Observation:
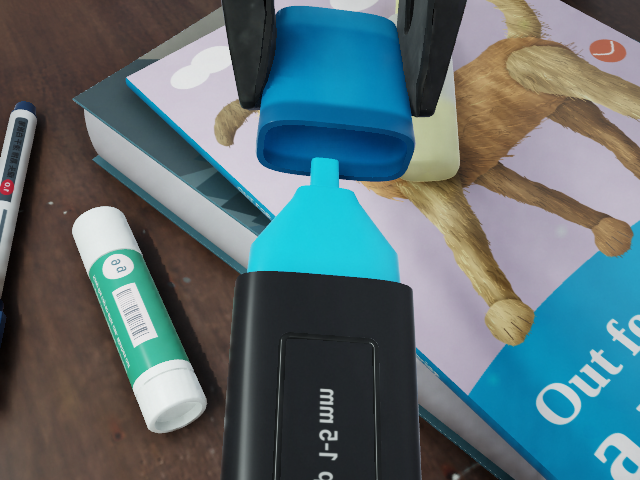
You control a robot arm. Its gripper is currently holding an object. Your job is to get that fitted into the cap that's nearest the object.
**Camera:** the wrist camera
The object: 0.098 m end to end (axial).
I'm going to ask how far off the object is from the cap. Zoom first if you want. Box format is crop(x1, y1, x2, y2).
crop(150, 80, 460, 390)
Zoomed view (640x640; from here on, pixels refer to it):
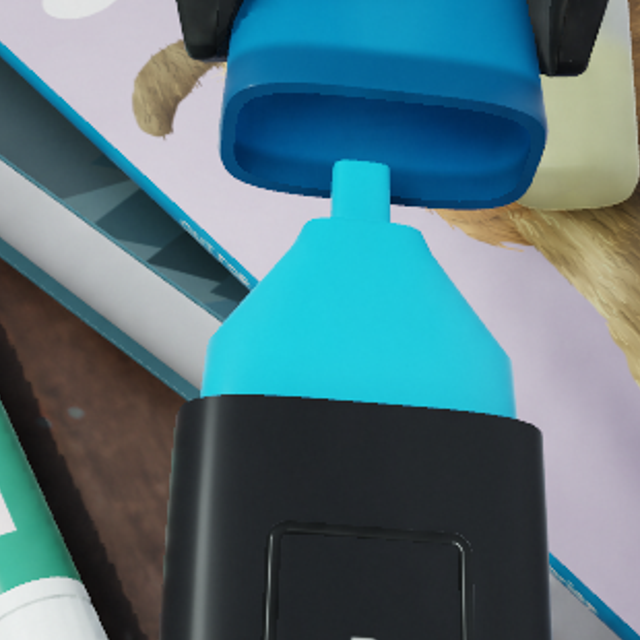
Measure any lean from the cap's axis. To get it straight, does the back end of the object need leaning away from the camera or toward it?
Toward the camera
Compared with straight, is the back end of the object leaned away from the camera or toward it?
Away from the camera
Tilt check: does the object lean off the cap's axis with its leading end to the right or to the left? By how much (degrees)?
0.5 degrees right
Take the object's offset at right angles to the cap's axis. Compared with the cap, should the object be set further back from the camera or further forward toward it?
Further forward
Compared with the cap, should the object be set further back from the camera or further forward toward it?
Further forward
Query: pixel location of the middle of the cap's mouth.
(381, 149)
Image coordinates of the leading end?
(361, 161)
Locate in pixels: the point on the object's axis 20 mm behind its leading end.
(357, 376)
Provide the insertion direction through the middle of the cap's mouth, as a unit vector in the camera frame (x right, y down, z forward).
[0.01, -0.81, 0.59]
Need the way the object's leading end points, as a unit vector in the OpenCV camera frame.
[0.02, -0.88, 0.48]
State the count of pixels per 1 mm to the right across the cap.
12.1
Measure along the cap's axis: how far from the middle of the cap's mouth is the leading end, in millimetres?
1 mm
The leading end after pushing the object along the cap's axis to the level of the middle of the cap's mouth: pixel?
(361, 154)
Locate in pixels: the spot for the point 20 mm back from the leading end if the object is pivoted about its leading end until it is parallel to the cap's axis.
(359, 358)
